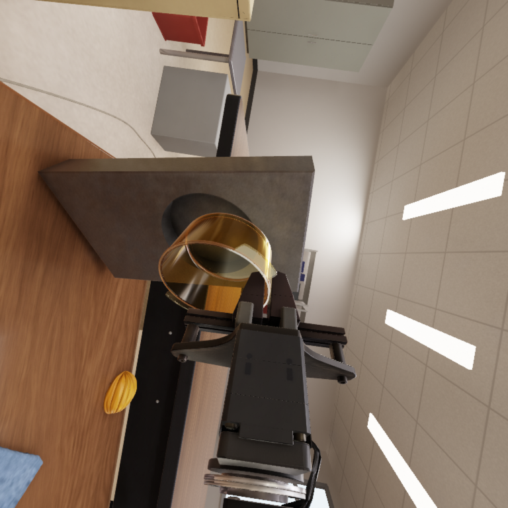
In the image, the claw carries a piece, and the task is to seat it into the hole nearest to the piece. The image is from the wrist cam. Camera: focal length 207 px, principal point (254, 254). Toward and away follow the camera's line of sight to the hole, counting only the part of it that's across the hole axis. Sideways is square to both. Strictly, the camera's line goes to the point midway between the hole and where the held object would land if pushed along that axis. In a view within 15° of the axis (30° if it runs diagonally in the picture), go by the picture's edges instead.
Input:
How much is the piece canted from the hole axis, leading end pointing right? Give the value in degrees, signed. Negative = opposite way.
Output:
+1.0

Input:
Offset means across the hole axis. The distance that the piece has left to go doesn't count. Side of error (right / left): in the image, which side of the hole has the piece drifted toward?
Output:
Right

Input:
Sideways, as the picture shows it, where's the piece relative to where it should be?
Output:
Too far right

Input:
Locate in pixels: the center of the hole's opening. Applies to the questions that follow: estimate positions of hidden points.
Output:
(209, 239)

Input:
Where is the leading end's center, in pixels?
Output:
(228, 250)

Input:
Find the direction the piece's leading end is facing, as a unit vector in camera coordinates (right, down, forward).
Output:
[0.17, -0.66, 0.73]

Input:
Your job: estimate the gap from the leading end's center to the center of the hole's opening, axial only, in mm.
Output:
4.0 mm

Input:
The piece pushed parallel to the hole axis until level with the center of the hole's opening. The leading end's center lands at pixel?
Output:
(229, 247)

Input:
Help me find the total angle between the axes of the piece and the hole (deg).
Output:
1.8 deg
